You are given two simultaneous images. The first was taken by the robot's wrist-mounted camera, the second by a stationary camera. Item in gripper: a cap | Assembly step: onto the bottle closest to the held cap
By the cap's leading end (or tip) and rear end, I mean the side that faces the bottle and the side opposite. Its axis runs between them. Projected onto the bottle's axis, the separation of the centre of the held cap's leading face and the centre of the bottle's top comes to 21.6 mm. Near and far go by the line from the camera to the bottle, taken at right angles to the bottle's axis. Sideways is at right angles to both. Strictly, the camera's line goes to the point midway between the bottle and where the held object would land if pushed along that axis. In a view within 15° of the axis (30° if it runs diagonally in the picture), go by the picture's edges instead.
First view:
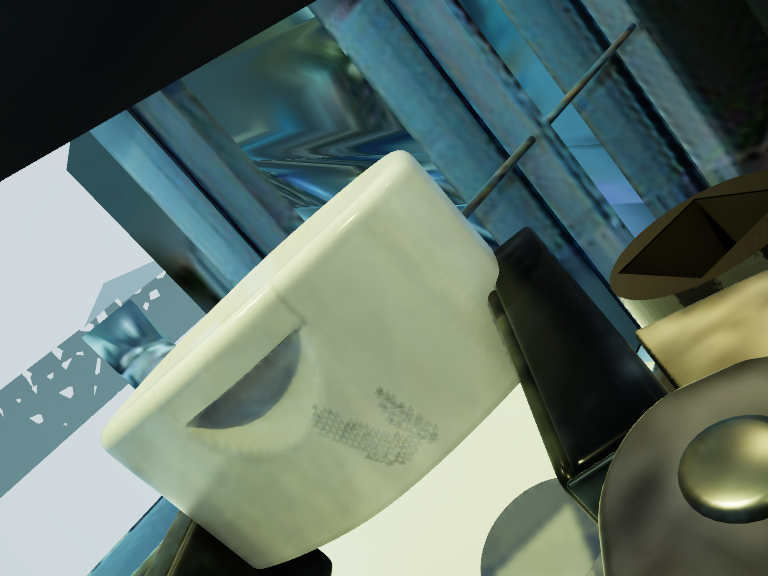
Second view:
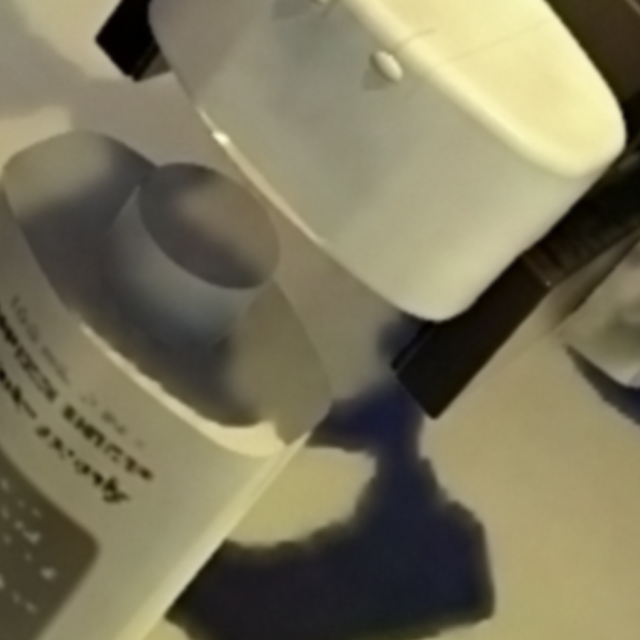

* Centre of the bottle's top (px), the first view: x=539, y=536
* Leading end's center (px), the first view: x=386, y=423
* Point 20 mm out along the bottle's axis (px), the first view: x=432, y=420
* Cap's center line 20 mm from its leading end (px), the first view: x=267, y=309
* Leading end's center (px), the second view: x=321, y=139
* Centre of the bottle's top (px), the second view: x=209, y=223
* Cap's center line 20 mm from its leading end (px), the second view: x=429, y=5
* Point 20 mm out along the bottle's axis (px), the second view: x=295, y=102
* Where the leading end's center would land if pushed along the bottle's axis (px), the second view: x=225, y=271
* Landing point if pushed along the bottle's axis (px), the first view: x=497, y=541
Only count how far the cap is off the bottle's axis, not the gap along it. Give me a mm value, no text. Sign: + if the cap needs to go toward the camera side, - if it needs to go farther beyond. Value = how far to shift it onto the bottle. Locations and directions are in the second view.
-4.9
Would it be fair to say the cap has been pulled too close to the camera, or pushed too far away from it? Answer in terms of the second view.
pulled
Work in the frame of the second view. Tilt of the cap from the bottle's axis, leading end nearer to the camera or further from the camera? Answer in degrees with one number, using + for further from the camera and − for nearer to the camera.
-4
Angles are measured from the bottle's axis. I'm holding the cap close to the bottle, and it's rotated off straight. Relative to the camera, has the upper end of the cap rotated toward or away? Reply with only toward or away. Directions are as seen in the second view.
away
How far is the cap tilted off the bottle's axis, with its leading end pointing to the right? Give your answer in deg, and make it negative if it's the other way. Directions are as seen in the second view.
-2
